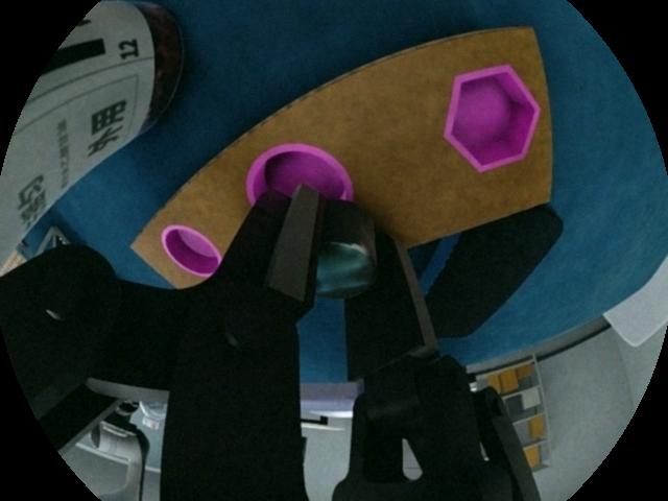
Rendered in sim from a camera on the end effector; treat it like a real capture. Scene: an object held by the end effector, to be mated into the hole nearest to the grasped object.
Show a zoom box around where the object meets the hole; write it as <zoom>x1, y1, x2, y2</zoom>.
<zoom>150, 70, 440, 360</zoom>
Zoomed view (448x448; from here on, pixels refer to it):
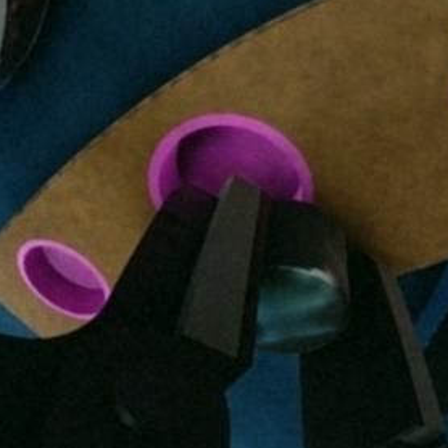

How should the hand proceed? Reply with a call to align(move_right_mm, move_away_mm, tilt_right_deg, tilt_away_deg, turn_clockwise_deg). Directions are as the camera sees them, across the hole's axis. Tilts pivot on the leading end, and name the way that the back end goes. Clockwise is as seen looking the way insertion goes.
align(-13.4, -7.6, 0, 1, 0)
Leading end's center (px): [287, 246]
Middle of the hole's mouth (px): [227, 193]
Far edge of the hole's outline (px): [220, 247]
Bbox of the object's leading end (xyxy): [231, 198, 344, 286]
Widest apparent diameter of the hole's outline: 146 px
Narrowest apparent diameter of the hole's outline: 121 px
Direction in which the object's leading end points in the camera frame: [0.07, -0.70, 0.71]
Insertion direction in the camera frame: [0.08, -0.71, 0.70]
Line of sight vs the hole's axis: 34°
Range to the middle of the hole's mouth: 6.9 cm
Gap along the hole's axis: 2 mm
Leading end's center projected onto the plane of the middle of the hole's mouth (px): [288, 239]
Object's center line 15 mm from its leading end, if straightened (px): [281, 304]
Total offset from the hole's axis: 15 mm
